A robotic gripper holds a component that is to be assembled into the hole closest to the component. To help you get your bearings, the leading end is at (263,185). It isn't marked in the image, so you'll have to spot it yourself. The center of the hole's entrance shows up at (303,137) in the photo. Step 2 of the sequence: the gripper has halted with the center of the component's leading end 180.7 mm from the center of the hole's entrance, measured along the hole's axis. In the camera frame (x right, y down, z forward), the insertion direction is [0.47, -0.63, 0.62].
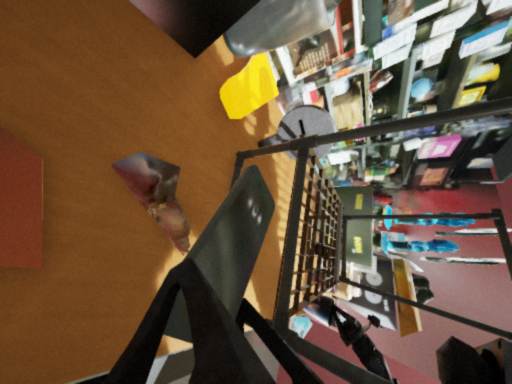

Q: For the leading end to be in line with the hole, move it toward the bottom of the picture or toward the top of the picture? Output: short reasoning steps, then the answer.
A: Leading end at (263,185), hole at (303,137)
Gap along the axis ≈ 180.7 mm
Pushed straight in, it lands at (304,128)
Its miss has a component of 9.4 px toward the top of the picture
Scale that way ≈ 0.5 px/mm
Offset = 9.4 / 0.5 = 18.8 mm
Final answer: down

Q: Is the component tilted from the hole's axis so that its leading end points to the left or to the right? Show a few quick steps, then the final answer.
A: Leading end at (263,185)
50 mm back along its center line: (248,217)
If it were straight, that would be at (242,215)
The difference has a component of 6.1 px to the right
At about 0.93 px/mm, that's 6.1 / 0.93 = 6.6 mm
Its rear end leans asin(6.6 / 50) = 8° that way, so its leading end points to the left
Final answer: left

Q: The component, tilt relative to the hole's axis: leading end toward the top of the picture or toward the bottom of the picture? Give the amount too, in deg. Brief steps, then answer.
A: Leading end at (263,185)
50 mm back along its center line: (248,217)
If it were straight, that would be at (242,215)
The difference has a component of 0.3 px toward the bottom of the picture
At about 0.58 px/mm, that's 0.3 / 0.58 = 0.5 mm
Its rear end leans asin(0.5 / 50) = 1° that way, so its leading end points toward the top of the picture
Final answer: 1° up
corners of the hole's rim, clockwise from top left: (296,120), (301,119), (309,153), (304,154)
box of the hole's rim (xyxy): [296, 119, 309, 154]
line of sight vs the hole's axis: 27°
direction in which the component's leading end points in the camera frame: [0.35, -0.68, 0.65]
